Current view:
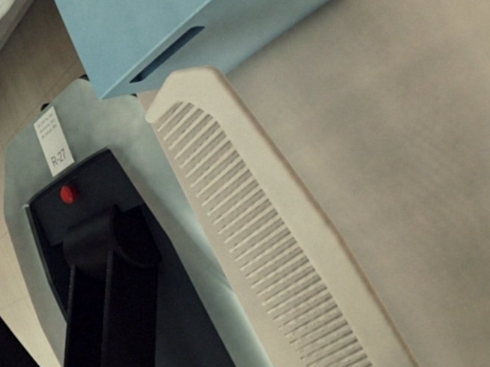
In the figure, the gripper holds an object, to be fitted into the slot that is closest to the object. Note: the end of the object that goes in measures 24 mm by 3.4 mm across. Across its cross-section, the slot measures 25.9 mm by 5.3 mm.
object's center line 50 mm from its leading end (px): (286, 259)
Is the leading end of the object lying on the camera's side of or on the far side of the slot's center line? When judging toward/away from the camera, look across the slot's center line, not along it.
camera's side
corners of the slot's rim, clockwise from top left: (127, 83), (192, 26), (207, 25), (141, 81)
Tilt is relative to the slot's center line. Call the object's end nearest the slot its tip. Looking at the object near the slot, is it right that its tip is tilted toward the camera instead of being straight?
Yes
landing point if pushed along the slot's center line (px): (161, 52)
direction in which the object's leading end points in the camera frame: [-0.53, -0.85, 0.01]
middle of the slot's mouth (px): (164, 55)
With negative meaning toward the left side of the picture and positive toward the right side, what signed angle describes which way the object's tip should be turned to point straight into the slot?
+5°
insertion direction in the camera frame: [-0.45, -0.89, 0.07]
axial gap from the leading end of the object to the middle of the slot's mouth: 5.8 mm
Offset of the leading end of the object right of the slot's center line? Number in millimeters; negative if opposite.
-0.5
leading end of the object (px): (171, 73)
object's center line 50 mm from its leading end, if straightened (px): (270, 271)
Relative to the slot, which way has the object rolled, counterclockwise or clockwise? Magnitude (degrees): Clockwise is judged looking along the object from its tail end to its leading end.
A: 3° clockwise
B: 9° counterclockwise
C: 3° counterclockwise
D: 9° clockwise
D
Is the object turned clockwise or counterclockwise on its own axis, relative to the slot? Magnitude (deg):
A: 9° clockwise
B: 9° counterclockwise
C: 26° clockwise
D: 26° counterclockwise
A
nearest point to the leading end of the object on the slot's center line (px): (175, 76)
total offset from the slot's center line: 3.7 mm
